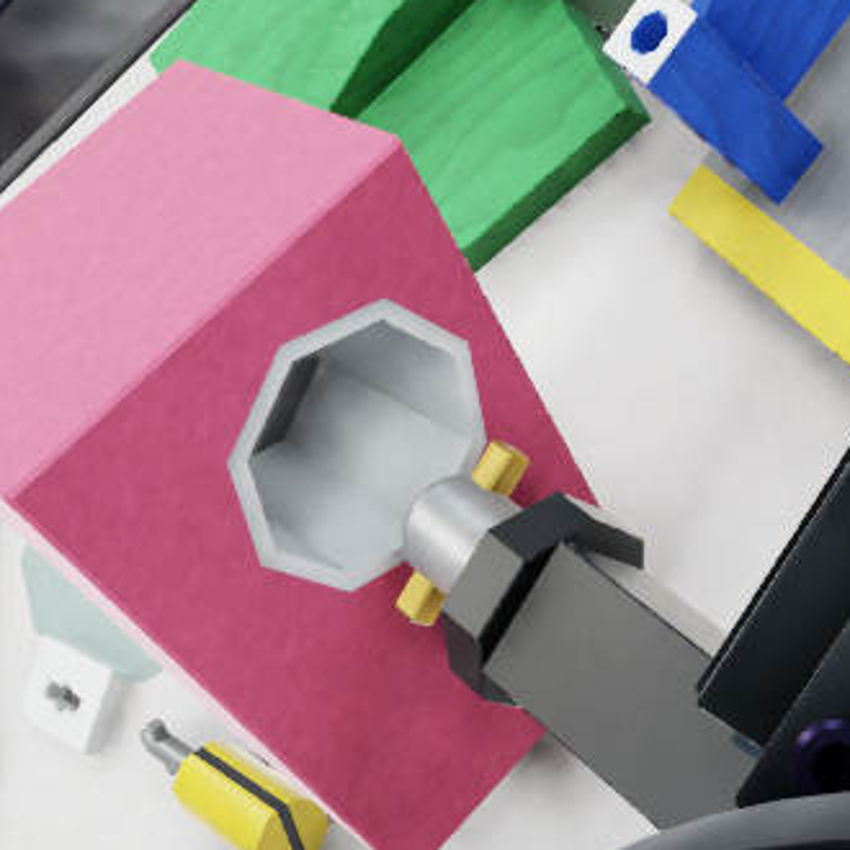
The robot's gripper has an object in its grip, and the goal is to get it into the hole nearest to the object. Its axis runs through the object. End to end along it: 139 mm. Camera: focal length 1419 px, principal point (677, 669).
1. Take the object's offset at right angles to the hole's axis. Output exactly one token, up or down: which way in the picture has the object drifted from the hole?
down
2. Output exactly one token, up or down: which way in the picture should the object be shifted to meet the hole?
up
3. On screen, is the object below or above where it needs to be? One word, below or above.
below
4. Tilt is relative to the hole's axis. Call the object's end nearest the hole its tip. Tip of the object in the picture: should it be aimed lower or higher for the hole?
lower
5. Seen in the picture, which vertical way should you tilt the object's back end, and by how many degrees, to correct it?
Up, 7°
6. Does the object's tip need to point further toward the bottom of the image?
Yes
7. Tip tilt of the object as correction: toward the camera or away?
As correction, the tip should be tilted 5° away from the camera.
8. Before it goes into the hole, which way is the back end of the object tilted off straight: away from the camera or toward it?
The back end is tilted 5° away from the camera.
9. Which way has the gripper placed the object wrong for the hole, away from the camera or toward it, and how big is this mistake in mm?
Away from the camera, 16 mm.
